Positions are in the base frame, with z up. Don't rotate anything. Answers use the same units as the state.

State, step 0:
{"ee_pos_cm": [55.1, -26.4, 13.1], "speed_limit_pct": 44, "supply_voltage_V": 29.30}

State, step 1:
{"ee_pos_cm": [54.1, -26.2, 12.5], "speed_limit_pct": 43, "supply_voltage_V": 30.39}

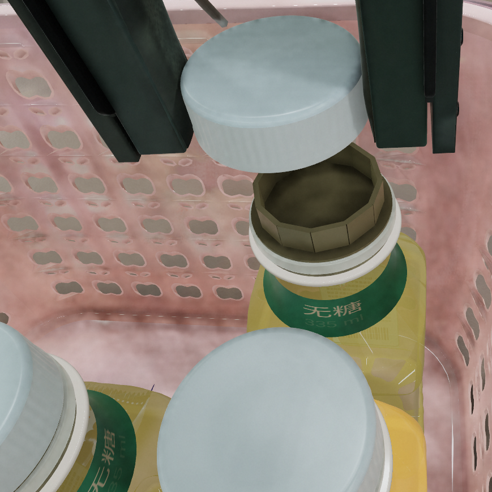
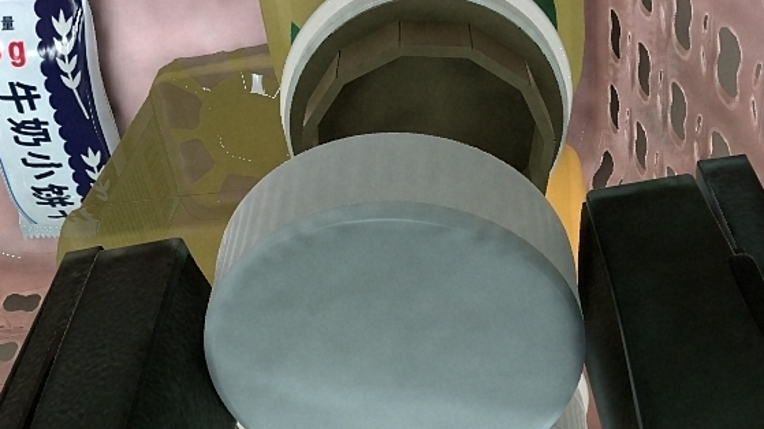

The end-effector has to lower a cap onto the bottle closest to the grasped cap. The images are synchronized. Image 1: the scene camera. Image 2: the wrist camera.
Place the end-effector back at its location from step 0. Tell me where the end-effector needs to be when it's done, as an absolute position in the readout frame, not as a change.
[55.1, -26.4, 13.1]

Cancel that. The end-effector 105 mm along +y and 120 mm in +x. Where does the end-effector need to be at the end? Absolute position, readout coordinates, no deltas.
[66.1, -15.7, 12.5]

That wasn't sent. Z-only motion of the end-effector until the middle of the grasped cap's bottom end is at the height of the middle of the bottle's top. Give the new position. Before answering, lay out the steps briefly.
Now at [54.1, -26.2, 12.5]
Move by [0.0, 0.0, -2.3]
x: 54.1 + 0.0 = 54.1
y: -26.2 + 0.0 = -26.2
z: 12.5 - 2.3 = 10.2
=> [54.1, -26.2, 10.2]
